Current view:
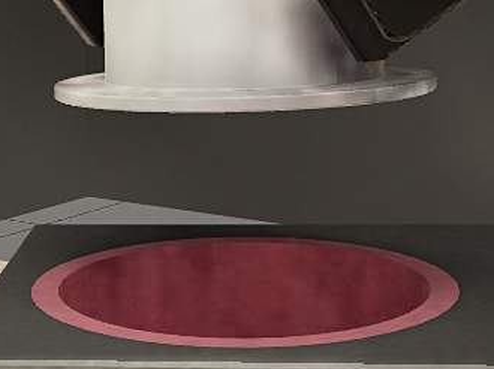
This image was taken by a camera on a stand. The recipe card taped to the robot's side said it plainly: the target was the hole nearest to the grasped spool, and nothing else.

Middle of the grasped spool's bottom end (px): (243, 96)
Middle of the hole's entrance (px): (242, 285)
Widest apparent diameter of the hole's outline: 372 px
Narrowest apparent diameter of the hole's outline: 96 px
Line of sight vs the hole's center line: 75 deg
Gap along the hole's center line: 30 mm
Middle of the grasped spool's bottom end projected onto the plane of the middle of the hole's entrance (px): (242, 285)

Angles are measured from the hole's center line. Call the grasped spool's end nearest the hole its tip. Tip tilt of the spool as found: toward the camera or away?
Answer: As found, the tip is tilted 4° toward the camera.

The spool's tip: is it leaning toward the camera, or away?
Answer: toward

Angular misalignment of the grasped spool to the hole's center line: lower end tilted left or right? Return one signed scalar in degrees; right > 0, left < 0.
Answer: +1
